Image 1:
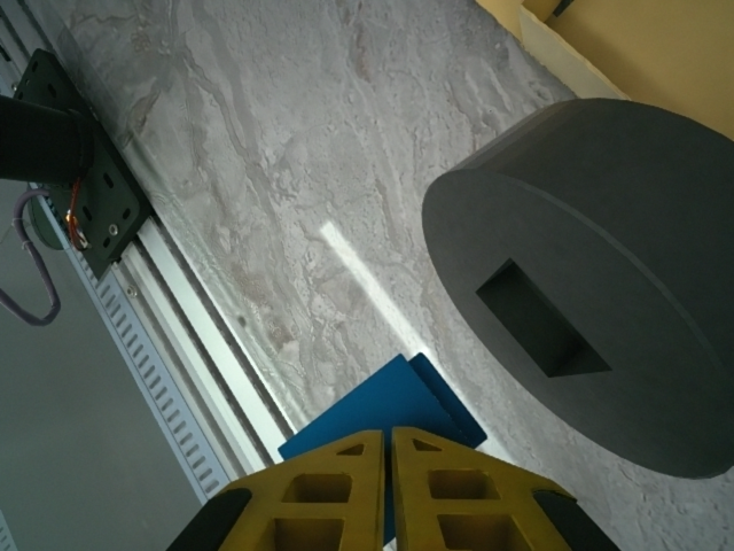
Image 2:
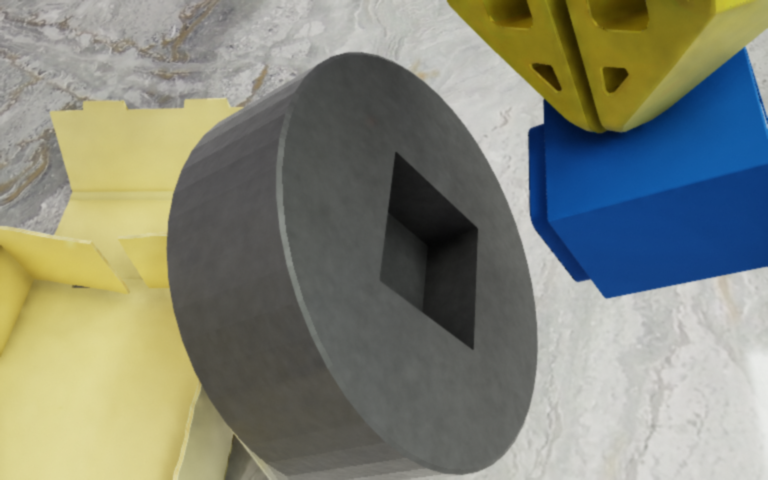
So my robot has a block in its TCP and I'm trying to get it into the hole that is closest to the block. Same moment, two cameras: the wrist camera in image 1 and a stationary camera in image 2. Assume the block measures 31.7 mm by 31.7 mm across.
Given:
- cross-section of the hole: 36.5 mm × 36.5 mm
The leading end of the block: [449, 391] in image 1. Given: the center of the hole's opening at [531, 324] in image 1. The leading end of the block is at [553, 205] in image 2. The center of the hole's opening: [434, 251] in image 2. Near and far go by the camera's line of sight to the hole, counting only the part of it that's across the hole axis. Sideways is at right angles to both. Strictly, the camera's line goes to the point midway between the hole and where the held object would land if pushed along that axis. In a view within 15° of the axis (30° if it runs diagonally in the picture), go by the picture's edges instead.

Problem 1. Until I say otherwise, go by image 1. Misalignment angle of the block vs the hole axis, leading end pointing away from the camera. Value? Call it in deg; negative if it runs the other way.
-6
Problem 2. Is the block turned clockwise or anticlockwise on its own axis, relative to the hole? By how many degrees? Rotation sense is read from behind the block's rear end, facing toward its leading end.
Anticlockwise, 1 deg
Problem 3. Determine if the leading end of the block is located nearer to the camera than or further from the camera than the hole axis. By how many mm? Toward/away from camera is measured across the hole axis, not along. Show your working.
Image 1: leading end at [449, 391], hole at [531, 324]
Image 2: leading end at [553, 205], hole at [434, 251]
Let g be the gap along the axis, d the offset away from image 1's camera, and s the offset downward in image 1
s ≈ 0.1 mm
In image 1 it looks 28.9 mm out along the axis: 0.92 g + 0.4 d = 28.9
In image 2 it looks -0.9 mm across the axis (down is positive): 0.57 d - 0.82 s = -0.9
Solving: g = 32.0 mm, d = -1.4 mm
So: Nearer, 1.4 mm
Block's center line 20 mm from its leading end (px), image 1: [392, 436]
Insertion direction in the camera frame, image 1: [0.80, -0.57, 0.17]
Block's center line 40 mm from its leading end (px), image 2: [756, 150]
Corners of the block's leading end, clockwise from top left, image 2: [527, 122], [573, 191], [579, 288], [528, 223]
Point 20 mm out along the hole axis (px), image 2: [507, 226]
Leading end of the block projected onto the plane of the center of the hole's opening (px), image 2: [431, 248]
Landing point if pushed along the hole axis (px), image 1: [533, 322]
